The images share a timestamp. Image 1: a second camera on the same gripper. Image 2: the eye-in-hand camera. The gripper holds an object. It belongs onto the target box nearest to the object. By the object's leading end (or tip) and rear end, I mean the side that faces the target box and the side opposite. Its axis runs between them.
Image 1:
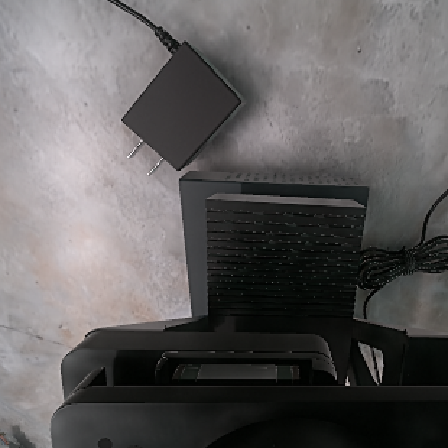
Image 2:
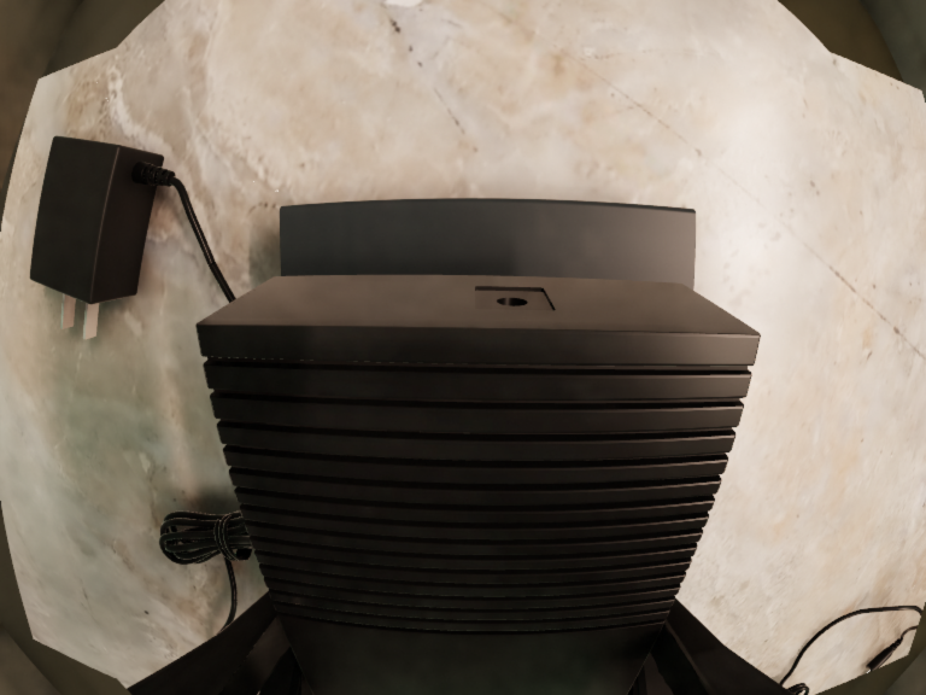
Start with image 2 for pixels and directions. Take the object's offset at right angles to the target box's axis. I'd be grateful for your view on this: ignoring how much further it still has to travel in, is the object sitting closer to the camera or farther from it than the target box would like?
farther
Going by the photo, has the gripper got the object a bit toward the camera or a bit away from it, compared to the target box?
A bit away from the camera, 5.9 mm.
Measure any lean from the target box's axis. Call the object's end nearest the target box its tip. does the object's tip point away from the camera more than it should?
no
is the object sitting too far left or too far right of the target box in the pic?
too far left
